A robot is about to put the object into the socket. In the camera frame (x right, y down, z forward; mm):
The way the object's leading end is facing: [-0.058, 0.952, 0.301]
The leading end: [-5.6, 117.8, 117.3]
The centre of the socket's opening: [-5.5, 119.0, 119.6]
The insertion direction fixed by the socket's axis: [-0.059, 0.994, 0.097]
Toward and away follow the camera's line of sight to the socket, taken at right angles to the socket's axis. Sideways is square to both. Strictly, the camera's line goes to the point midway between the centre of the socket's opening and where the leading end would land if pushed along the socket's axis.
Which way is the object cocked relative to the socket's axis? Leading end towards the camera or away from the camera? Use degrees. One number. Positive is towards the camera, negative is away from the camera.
-12
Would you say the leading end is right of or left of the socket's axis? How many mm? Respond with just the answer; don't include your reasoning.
left, 0.2 mm
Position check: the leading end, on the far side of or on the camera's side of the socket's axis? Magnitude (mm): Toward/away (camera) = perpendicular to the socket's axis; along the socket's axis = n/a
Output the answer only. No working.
camera's side, 2.2 mm
